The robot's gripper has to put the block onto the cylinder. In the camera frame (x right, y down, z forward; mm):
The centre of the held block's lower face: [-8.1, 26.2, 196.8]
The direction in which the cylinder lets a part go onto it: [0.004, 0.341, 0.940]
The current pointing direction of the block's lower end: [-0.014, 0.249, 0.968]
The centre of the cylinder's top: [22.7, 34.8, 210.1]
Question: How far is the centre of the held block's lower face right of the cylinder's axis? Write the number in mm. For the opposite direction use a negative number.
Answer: -30.7
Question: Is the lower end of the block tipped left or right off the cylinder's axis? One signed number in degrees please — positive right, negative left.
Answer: -1
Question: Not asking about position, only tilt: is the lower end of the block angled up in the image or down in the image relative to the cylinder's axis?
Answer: up
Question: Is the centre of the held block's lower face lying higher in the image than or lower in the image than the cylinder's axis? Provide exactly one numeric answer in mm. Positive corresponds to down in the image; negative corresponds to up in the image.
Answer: -3.6
